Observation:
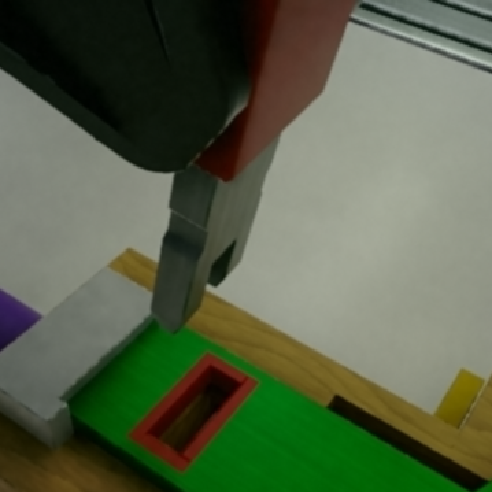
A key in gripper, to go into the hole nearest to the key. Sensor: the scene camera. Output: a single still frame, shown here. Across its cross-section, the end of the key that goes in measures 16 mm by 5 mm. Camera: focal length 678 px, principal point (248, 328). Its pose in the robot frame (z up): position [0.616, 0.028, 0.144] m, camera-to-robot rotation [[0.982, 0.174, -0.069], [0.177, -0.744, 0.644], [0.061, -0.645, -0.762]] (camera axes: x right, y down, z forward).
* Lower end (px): (192, 301)
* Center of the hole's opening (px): (196, 407)
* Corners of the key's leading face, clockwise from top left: (209, 267), (228, 278), (174, 340), (153, 327)
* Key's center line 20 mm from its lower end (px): (219, 196)
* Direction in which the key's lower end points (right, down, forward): [-0.22, 0.59, 0.78]
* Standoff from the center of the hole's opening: 29.2 mm
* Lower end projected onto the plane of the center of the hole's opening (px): (193, 415)
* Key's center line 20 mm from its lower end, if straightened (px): (192, 188)
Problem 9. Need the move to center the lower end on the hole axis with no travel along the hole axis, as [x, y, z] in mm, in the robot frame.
[0.2, 1.6, 0.0]
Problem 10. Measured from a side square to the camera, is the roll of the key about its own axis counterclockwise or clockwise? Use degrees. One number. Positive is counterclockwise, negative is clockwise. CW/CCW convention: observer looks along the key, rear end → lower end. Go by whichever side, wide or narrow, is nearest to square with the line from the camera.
-22
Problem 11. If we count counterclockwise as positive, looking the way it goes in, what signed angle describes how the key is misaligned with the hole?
5°
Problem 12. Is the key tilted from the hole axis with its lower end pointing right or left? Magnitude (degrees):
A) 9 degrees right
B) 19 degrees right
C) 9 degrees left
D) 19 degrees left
C
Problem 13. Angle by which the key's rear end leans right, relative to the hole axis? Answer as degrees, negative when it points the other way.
9
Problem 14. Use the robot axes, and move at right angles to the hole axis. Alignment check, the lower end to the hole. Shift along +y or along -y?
+y
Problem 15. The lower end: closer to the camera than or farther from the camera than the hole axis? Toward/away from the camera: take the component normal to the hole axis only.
Closer
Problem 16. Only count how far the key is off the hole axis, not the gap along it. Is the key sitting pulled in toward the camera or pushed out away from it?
Pulled in toward the camera, 1.5 mm.
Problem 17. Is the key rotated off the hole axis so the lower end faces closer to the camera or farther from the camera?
Farther
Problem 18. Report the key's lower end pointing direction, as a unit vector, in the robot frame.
[-0.17, 0.02, -0.99]
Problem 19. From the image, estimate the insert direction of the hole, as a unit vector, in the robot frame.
[0.00, 0.00, -1.00]
